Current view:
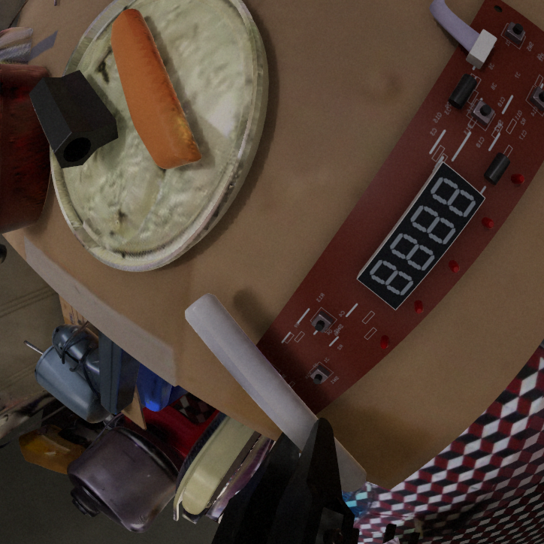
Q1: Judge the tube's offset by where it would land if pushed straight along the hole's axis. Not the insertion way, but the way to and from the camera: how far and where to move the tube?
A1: 4.6 mm farther from the camera
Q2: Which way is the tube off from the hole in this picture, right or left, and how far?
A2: Right, 5.7 mm
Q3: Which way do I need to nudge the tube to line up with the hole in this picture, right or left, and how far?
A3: Left, 5.7 mm
